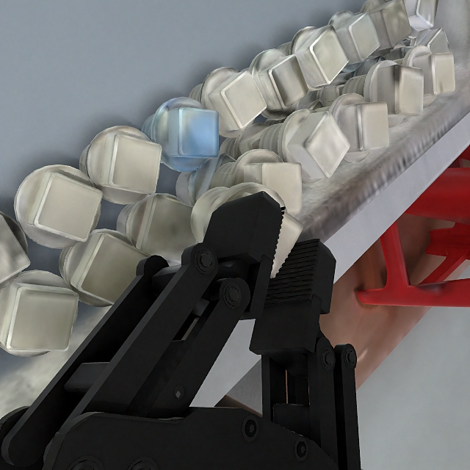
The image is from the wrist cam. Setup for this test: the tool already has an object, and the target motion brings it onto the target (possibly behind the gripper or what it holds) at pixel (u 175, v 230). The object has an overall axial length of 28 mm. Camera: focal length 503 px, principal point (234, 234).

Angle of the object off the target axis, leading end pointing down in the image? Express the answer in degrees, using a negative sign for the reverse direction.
-11
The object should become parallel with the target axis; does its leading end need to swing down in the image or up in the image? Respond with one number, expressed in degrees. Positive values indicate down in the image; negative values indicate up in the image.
11
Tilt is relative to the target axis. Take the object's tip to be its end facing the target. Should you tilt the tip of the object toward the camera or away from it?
toward
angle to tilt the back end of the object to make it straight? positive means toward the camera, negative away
-3°
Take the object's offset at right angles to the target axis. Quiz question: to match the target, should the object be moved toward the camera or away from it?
Toward it
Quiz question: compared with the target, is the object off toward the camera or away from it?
Away from it
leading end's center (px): (216, 217)
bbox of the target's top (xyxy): [141, 192, 206, 266]
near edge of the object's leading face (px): (189, 213)
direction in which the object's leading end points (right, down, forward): [-0.53, -0.25, 0.81]
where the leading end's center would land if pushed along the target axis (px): (180, 214)
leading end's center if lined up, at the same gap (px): (211, 235)
